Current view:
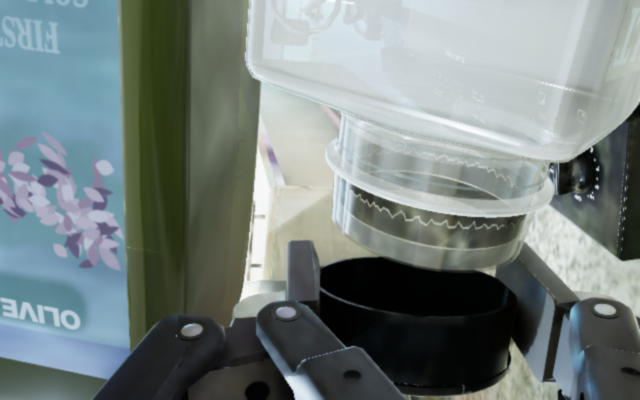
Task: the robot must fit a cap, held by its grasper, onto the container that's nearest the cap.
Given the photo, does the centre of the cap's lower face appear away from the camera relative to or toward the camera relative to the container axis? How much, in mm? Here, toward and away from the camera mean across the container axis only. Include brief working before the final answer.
Leading end at [411, 282], container at [424, 225]
Gap along the axis ≈ 16.7 mm
Pushed straight on, it lands at [421, 226]
Its miss has a component of 1.0 px toward the camera
Scale that way ≈ 1.54 px/mm
Offset = 1.0 / 1.54 = 0.6 mm
Answer: toward, 0.6 mm
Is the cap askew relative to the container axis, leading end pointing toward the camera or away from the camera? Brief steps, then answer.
Leading end at [411, 282]
10 mm back along its center line: [408, 317]
If it were straight, that would be at [405, 313]
The difference has a component of 4.2 px toward the camera
At about 1.96 px/mm, that's 4.2 / 1.96 = 2.1 mm
Its back end leans asin(2.1 / 10) = 12° that way, so its leading end points away from the camera
Answer: away
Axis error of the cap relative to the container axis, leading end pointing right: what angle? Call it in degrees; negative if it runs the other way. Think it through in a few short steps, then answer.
Leading end at [411, 282]
10 mm back along its center line: [408, 317]
If it were straight, that would be at [405, 313]
The difference has a component of 3.8 px right
At about 3.72 px/mm, that's 3.8 / 3.72 = 1.0 mm
Its back end leans asin(1.0 / 10) = 6° that way, so its leading end points left
Answer: -6
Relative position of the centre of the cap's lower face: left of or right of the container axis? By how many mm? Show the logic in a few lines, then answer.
Leading end at [411, 282], container at [424, 225]
Gap along the axis ≈ 16.7 mm
Pushed straight on, it lands at [421, 226]
Its miss has a component of 2.3 px left
Scale that way ≈ 3.93 px/mm
Offset = 2.3 / 3.93 = 0.6 mm
Answer: left, 0.6 mm
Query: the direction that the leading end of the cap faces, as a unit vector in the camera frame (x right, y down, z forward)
[0.05, -0.99, -0.16]
